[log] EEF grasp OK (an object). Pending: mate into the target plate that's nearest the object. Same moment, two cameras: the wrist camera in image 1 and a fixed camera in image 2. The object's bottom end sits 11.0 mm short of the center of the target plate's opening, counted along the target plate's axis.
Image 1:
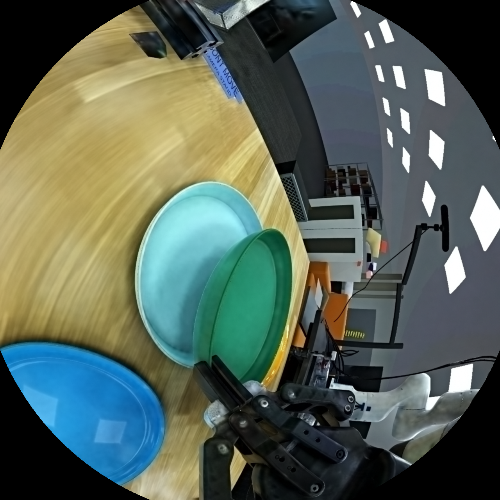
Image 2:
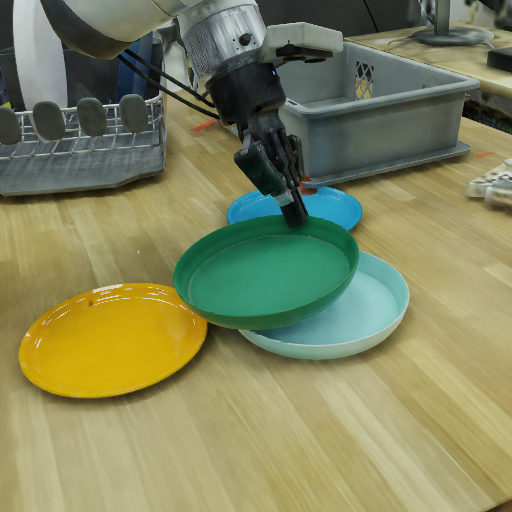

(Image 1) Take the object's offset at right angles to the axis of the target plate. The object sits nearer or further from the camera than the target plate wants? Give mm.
Further, 30.1 mm.
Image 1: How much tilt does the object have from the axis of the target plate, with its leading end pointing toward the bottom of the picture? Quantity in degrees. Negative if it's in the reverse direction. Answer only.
-3.2
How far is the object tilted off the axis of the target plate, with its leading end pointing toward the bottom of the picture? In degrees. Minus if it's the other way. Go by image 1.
-3.2
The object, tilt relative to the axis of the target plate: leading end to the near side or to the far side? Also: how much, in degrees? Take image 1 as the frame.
5.6° to the near side
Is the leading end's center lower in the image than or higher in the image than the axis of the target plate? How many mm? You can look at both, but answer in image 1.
35.3 mm lower
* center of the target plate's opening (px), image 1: (227, 277)
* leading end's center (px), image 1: (247, 316)
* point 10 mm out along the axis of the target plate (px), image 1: (236, 278)
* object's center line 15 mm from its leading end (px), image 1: (260, 319)
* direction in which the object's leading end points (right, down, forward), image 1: [-0.89, -0.09, 0.45]
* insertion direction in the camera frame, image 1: [-0.85, 0.00, 0.52]
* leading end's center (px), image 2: (268, 278)
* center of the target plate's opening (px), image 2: (314, 288)
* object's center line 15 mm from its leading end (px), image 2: (265, 265)
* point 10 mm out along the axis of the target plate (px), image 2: (314, 280)
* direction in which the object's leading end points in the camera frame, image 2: [0.16, 0.85, 0.51]
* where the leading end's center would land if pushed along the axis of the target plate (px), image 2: (268, 287)
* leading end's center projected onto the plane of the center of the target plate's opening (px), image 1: (238, 314)
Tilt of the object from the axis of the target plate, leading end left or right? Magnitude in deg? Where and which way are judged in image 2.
6.2° right
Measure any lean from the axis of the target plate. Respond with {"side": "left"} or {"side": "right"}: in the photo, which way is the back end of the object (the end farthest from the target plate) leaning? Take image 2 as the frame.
{"side": "left"}
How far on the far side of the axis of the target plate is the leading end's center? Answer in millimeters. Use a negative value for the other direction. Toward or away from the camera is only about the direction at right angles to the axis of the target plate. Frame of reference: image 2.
+4.4
